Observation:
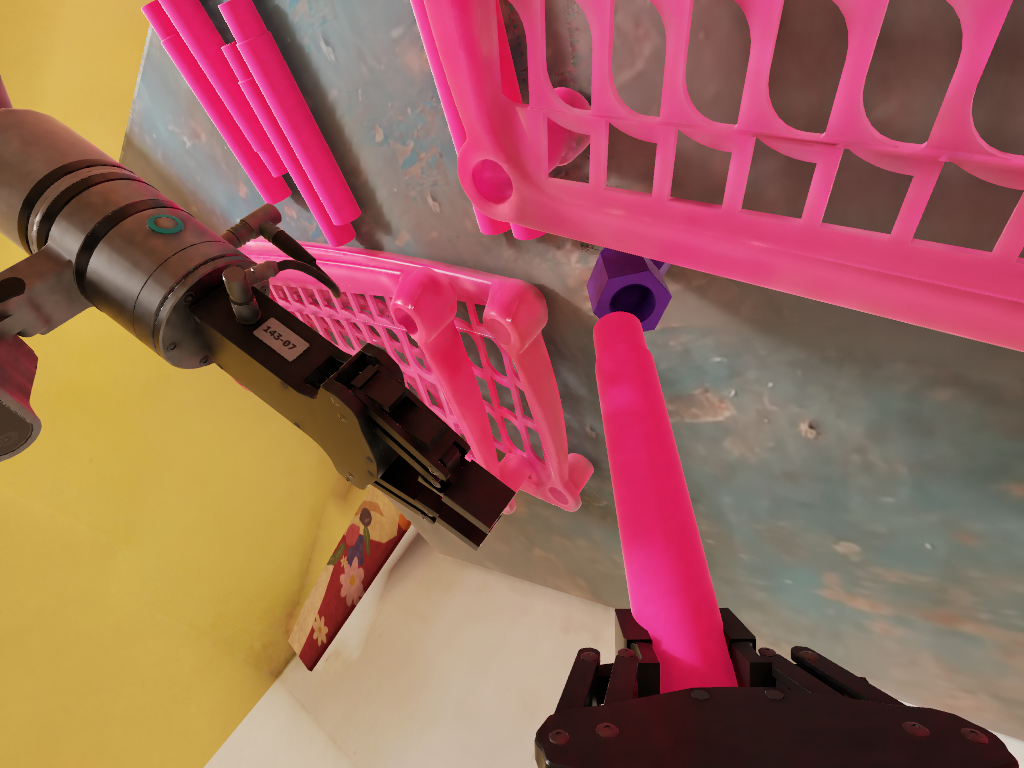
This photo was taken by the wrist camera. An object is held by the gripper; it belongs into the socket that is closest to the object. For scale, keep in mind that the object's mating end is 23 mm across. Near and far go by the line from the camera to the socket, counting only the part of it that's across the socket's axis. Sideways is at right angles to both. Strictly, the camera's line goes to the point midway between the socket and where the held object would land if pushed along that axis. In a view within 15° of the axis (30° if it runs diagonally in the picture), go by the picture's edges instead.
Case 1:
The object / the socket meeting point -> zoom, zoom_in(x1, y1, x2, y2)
zoom_in(460, 220, 740, 500)
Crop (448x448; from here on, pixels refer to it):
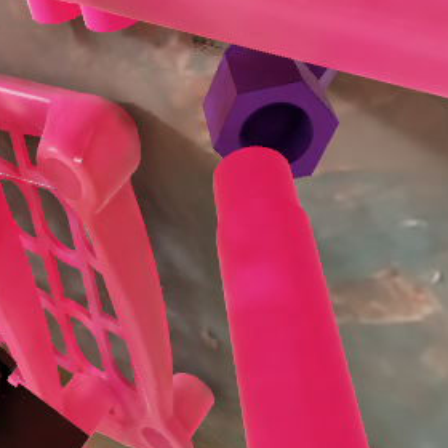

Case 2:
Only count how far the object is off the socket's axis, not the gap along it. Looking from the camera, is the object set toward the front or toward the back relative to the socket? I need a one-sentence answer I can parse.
It is set toward the front.

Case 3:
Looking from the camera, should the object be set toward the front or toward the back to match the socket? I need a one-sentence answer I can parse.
It should be set toward the back.

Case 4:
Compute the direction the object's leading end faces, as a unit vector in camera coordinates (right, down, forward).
[0.00, -0.70, 0.71]

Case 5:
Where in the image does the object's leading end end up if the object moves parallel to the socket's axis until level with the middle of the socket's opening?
[235, 123]

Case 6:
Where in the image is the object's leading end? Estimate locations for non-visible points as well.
[251, 175]

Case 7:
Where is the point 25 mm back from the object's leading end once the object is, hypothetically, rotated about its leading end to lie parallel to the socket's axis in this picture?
[265, 222]

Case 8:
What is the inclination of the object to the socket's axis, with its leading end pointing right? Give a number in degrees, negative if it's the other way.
4

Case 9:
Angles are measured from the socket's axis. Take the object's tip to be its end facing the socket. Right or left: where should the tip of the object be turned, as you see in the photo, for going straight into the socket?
left

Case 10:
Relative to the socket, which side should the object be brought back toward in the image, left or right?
Right

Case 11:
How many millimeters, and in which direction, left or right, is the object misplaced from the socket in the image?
11.0 mm, left

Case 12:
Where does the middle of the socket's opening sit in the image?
[276, 136]

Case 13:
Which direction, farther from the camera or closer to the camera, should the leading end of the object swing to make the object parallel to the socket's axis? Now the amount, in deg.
8 degrees farther

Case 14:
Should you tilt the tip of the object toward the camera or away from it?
away

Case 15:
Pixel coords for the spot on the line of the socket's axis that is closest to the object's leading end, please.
[295, 188]

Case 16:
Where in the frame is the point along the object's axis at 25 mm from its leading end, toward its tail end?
[262, 233]
